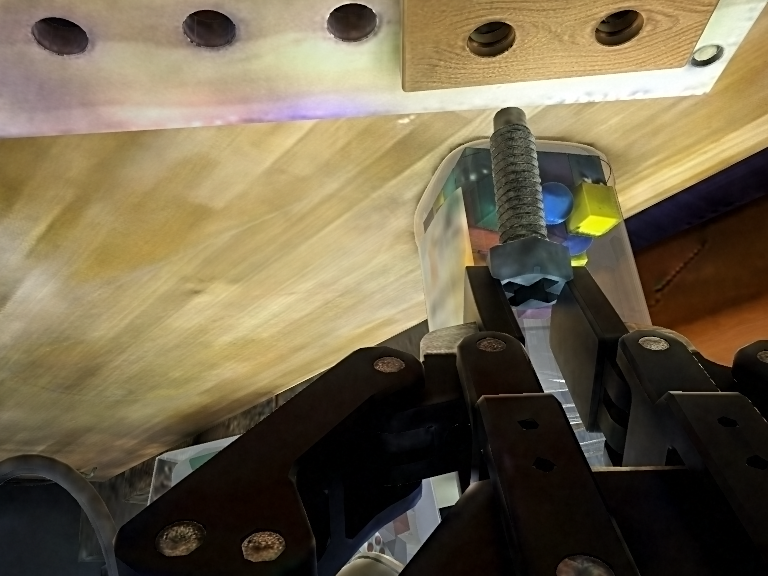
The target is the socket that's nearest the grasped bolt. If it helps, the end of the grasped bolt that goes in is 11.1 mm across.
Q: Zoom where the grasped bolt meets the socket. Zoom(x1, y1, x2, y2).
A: zoom(380, 0, 680, 300)
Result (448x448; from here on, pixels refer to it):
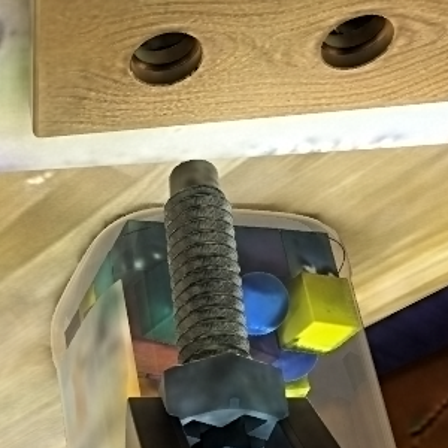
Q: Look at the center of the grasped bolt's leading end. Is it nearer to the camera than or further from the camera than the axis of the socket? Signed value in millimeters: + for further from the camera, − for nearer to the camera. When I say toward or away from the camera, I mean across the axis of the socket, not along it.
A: -5.3
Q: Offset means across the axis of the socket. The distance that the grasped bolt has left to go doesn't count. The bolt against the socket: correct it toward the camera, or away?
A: away
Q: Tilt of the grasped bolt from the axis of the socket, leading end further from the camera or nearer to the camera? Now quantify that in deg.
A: 3° further
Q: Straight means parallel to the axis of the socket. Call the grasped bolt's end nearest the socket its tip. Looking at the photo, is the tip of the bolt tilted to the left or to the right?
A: To the right.
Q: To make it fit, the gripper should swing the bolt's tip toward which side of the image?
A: Left
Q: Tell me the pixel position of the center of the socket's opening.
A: [166, 60]
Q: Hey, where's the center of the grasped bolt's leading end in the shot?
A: [193, 173]
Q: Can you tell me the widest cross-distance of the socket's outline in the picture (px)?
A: 74
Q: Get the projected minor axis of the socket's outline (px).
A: 49
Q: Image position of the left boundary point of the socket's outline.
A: [131, 69]
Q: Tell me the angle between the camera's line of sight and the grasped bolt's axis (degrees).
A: 51
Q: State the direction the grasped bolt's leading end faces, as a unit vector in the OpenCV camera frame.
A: [-0.01, -0.89, 0.45]
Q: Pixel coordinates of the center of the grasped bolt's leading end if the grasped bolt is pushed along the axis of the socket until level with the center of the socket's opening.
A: [165, 39]
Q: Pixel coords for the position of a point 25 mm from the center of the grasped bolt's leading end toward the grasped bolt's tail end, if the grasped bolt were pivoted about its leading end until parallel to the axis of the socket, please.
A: [218, 297]
